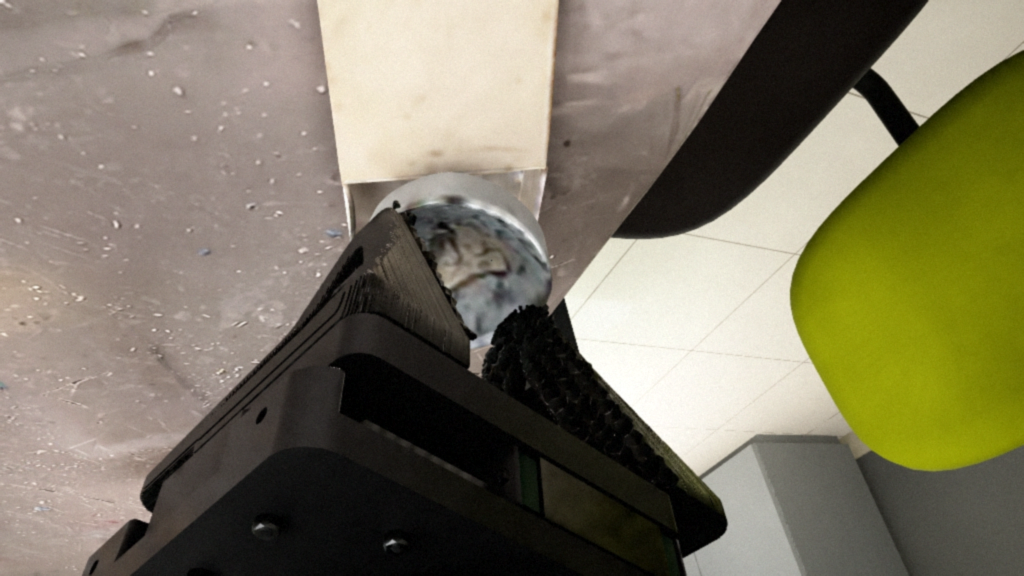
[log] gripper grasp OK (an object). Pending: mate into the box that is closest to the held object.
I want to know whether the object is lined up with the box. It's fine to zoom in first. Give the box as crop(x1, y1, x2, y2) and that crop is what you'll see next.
crop(240, 0, 620, 380)
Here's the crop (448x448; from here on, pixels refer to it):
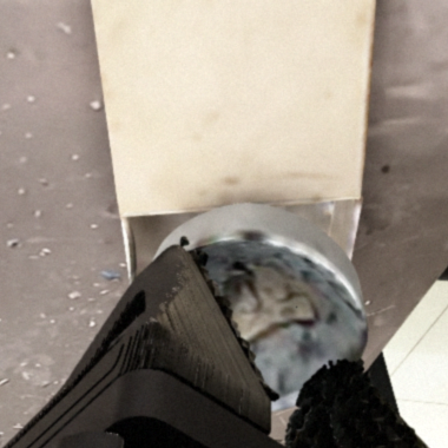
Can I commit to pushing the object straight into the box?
No. Tilt the object's rear end 12 deg to the right and 11 deg away from the viewer, pivoting on its leading end. Shift the object 3.8 mm to the left and 8.5 mm away from the viewer. Then guide it straight in.
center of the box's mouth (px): (241, 282)
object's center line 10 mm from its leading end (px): (255, 321)
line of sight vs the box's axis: 51 deg
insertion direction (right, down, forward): [-0.18, -0.81, 0.56]
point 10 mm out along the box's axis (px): (247, 315)
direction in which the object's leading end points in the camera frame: [0.04, -0.71, 0.71]
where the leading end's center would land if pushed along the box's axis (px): (253, 257)
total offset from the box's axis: 9.3 mm
